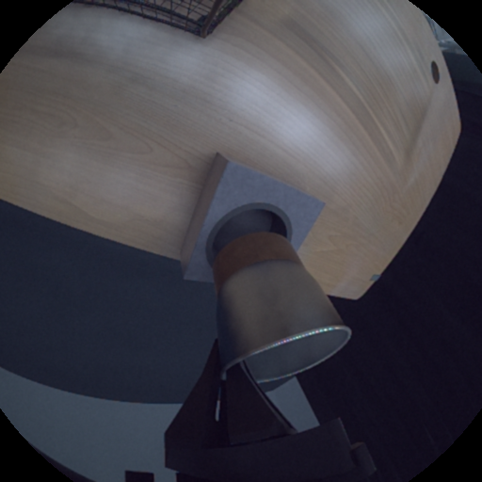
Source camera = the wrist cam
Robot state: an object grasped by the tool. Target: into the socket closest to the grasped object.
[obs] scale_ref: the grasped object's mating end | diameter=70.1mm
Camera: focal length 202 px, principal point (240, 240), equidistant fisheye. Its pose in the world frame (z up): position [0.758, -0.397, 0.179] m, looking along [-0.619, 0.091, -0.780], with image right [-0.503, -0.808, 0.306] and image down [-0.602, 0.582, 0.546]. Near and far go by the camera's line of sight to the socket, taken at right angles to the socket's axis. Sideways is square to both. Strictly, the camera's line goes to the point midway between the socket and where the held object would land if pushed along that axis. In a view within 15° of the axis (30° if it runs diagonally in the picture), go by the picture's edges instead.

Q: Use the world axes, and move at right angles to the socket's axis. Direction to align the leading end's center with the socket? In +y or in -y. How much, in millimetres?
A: -y, 6.5 mm
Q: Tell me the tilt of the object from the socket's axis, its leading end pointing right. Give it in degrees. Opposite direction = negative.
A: 7
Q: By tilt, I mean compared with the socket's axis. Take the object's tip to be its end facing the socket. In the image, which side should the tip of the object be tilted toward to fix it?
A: Left
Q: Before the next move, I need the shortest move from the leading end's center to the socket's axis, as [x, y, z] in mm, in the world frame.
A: [-0.9, -6.5, 0.0]
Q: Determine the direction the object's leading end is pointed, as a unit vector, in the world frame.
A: [-0.02, -0.12, -0.99]
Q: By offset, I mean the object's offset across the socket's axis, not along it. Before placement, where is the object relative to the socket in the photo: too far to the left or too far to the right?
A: It's too far to the left.
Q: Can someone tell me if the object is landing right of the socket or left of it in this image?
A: It's landing left of it.
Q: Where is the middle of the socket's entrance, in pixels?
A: (251, 245)
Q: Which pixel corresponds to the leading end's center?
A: (255, 266)
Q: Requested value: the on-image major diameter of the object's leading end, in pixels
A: 85 px
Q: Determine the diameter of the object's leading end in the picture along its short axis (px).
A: 58 px
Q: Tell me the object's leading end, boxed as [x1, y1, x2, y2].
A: [212, 231, 294, 293]
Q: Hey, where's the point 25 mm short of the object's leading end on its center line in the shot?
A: (263, 290)
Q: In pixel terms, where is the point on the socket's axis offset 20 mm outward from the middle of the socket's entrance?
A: (260, 259)
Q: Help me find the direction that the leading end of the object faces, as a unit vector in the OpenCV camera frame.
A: [-0.19, -0.60, 0.78]
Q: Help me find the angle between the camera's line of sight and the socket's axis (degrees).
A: 41°
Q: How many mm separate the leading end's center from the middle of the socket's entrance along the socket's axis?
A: 24.6 mm
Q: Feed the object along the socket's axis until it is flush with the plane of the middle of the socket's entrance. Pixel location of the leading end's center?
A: (245, 249)
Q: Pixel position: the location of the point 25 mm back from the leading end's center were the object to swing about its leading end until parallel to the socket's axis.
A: (267, 288)
